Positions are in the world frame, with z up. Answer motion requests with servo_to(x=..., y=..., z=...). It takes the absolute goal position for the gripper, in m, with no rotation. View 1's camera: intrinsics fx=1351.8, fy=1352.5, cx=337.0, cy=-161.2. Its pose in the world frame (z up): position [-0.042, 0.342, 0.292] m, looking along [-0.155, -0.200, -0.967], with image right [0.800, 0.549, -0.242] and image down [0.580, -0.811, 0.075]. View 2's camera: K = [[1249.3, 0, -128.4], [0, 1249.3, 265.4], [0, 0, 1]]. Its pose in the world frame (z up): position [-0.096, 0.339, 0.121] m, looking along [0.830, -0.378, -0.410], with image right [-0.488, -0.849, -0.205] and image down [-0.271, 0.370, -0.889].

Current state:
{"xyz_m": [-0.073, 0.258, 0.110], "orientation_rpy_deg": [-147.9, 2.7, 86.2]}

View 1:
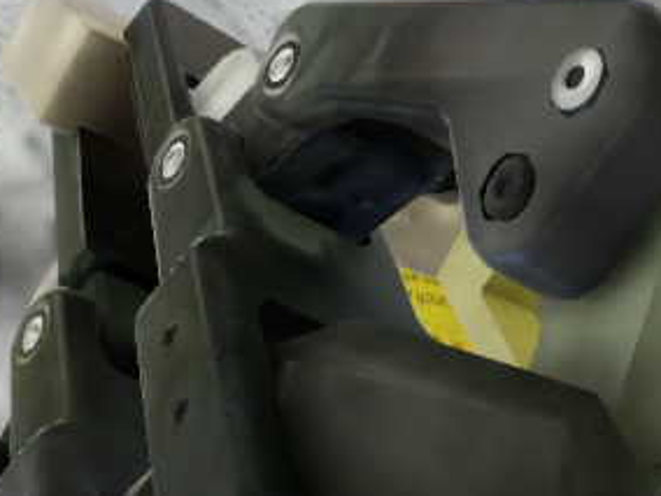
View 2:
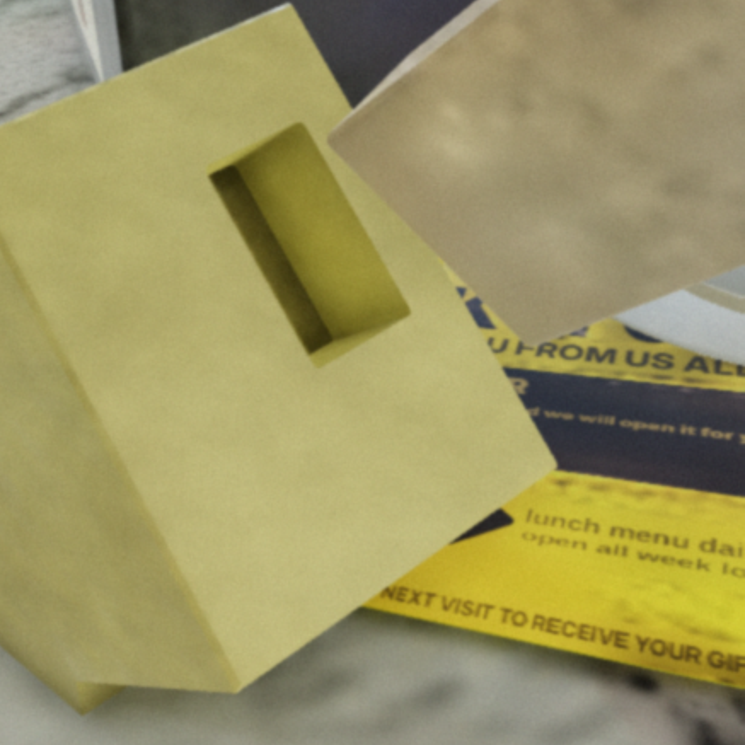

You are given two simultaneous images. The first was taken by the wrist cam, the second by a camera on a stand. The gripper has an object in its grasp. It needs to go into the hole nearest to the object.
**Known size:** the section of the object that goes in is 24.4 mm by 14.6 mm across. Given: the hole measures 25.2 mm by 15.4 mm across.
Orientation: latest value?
[-147.9, 2.7, 86.2]
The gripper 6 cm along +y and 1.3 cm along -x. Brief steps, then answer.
Now at [-0.073, 0.258, 0.110]
Move by [-0.013, 0.060, 0.000]
x: -0.073 - 0.013 = -0.086
y: 0.258 + 0.060 = 0.318
z: 0.110 + 0.000 = 0.110
Answer: servo_to(x=-0.086, y=0.318, z=0.110)
